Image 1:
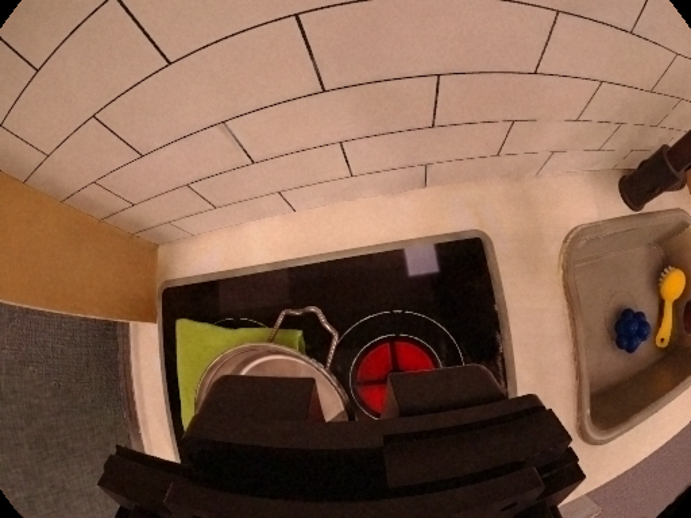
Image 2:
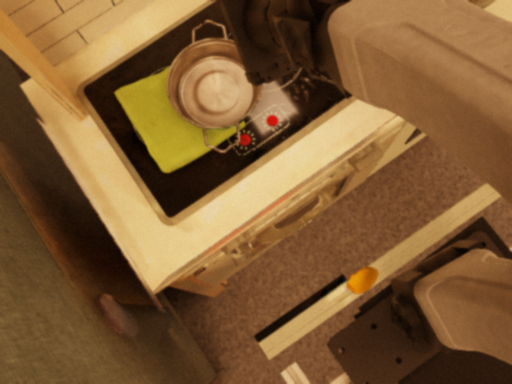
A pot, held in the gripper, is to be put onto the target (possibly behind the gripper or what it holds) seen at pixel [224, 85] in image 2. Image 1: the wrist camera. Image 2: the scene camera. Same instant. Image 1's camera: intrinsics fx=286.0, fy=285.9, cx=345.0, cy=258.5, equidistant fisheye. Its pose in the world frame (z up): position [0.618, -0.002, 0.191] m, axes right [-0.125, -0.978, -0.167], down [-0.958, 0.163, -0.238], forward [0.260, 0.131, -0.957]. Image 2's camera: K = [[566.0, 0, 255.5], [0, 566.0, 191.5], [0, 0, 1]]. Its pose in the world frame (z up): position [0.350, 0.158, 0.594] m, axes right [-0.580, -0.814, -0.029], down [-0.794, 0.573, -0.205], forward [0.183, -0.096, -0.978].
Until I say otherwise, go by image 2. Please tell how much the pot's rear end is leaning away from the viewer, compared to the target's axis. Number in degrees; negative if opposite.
-1

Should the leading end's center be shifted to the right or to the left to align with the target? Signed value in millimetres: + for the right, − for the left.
8.7

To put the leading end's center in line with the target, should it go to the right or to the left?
right

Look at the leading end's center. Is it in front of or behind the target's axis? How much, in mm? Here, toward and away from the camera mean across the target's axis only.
13.4 mm in front

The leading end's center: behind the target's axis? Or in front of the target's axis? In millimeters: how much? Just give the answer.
13.4 mm in front
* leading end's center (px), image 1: (285, 415)
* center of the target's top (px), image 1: (310, 395)
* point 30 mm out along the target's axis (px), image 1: (296, 406)
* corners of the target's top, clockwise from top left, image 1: (160, 288), (482, 234), (511, 480), (186, 484)
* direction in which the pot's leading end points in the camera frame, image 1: [0.17, 0.23, 0.96]
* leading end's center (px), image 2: (217, 92)
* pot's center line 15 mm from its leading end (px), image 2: (216, 87)
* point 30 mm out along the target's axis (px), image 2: (221, 74)
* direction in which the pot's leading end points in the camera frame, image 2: [0.03, 0.19, 0.98]

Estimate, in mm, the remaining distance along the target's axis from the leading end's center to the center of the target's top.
Hard to tell from this far: about 0 to 57 mm. A closer look would help.
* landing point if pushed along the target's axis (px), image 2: (218, 98)
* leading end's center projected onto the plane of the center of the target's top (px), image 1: (294, 408)
